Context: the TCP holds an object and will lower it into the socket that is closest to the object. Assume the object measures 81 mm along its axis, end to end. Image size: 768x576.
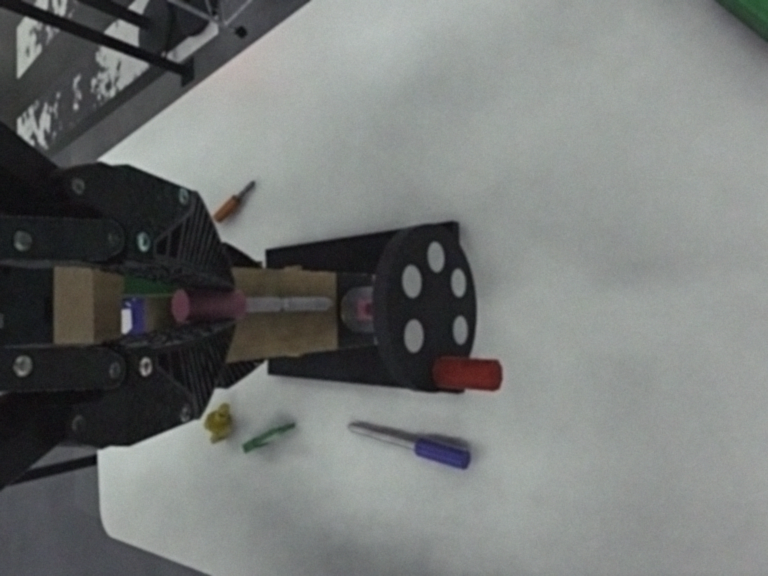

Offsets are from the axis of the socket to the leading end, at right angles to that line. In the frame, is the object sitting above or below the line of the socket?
Above
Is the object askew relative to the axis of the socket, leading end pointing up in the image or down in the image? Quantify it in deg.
0°
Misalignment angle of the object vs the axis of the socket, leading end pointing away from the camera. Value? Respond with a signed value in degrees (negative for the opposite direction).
1
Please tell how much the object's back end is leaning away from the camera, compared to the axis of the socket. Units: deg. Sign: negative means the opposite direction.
-1
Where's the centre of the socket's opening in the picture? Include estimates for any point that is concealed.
(369, 309)
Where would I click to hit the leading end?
(330, 303)
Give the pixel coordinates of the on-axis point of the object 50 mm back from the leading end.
(248, 304)
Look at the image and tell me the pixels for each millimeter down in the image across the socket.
1.8
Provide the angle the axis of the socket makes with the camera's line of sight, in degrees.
40°
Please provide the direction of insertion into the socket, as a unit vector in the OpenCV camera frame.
[0.62, 0.01, 0.78]
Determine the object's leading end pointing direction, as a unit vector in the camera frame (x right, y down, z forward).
[0.61, 0.01, 0.79]
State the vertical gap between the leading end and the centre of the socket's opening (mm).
31 mm
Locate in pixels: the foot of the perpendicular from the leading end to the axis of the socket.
(329, 310)
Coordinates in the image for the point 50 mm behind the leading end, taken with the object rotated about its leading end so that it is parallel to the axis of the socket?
(247, 304)
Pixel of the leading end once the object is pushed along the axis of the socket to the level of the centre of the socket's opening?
(370, 302)
